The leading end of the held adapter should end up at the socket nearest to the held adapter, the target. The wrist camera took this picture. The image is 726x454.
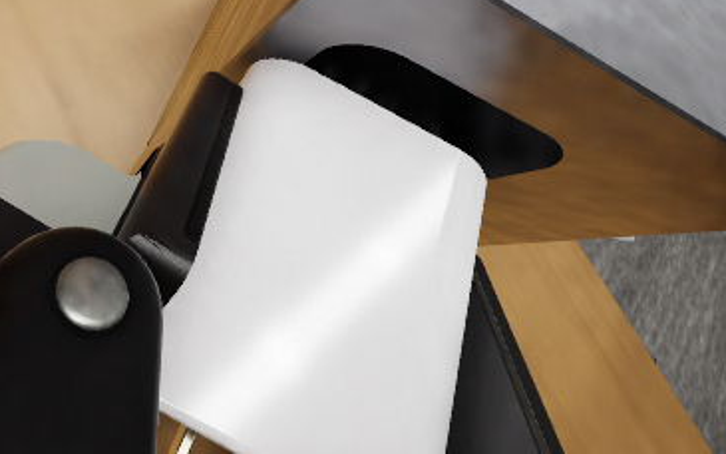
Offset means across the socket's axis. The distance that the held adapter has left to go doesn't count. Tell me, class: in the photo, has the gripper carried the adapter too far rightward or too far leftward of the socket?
It has carried it too far leftward.
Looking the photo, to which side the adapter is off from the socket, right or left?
Left
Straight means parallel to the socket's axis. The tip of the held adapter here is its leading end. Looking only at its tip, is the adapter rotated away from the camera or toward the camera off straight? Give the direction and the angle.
Away from the camera, 7°
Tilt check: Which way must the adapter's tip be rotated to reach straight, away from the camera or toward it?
The tip must be rotated 7° toward the camera.
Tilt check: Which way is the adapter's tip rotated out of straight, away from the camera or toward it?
The tip is rotated 7° away from the camera.
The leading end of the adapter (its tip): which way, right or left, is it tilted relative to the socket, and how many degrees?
Right, 6°
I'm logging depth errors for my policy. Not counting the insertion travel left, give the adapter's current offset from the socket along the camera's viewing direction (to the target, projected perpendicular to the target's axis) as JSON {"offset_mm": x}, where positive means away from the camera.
{"offset_mm": 4.2}
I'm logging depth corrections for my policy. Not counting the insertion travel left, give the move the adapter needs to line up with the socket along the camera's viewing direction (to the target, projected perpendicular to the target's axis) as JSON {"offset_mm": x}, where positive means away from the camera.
{"offset_mm": -4.2}
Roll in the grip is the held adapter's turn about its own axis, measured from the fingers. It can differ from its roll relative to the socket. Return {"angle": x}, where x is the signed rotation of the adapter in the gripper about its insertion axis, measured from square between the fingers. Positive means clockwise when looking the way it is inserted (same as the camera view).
{"angle": -12}
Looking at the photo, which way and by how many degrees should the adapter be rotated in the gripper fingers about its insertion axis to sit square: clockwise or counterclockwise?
clockwise, 12°
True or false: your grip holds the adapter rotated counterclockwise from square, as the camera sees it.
True
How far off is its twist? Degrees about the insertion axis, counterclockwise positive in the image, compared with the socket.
+11
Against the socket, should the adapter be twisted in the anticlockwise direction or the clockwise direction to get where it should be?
clockwise
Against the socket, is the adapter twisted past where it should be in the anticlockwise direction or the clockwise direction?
anticlockwise
